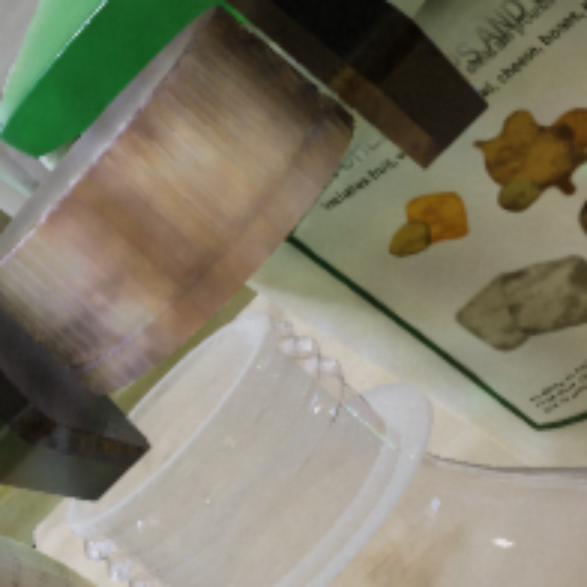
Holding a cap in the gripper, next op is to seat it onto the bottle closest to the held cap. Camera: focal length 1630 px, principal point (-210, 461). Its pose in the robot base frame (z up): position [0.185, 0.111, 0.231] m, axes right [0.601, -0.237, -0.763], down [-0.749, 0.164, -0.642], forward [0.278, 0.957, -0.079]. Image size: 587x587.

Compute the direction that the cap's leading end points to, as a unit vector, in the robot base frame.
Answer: [0.00, -0.01, -1.00]
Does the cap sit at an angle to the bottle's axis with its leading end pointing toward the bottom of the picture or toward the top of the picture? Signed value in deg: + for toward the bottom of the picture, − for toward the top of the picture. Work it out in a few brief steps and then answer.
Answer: Leading end at (219, 259)
10 mm back along its center line: (130, 180)
If it were straight, that would be at (130, 180)
The difference has a component of 0.1 px toward the bottom of the picture
At about 12.43 px/mm, that's 0.1 / 12.43 = 0.0 mm
Its tail end leans asin(0.0 / 10) = 0° that way
Answer: 0
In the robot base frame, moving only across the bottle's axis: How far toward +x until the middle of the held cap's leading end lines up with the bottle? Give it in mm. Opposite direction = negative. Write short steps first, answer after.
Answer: Move toward the bottom of the picture ≈ 13.1 mm, along [-0.88, 0.48, 0.00]
Move away from the viewer ≈ 1.8 mm, along [0.48, 0.88, 0.00]
x: 13.1 × -0.88 + 1.8 × 0.48 = -10.7 mm
Answer: -10.7
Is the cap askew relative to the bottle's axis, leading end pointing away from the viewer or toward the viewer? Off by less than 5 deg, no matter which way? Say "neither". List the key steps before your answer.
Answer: If it were straight, the cap would be seen about 79° from end-on
It's seen about 79° from end-on
Its tail end leans 79 - 79 = 0°
Answer: neither
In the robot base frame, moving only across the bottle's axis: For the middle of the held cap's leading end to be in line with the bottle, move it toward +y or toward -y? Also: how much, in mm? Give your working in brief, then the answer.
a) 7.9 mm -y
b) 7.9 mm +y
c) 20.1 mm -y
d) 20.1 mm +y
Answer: Move toward the bottom of the picture ≈ 13.1 mm, along [-0.88, 0.48, 0.00]
Move away from the viewer ≈ 1.8 mm, along [0.48, 0.88, 0.00]
y: 13.1 × 0.48 + 1.8 × 0.88 = 7.9 mm
Answer: b
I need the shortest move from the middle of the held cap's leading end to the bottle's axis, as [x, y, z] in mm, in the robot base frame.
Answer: [-10.7, 7.9, 0.0]
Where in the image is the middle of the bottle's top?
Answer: (163, 419)
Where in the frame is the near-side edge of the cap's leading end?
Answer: (255, 276)
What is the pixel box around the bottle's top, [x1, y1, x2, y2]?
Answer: [64, 309, 268, 529]
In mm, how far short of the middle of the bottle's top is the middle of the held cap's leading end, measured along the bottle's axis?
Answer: 6.2 mm
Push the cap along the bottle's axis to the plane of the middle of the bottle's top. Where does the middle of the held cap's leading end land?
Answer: (274, 307)
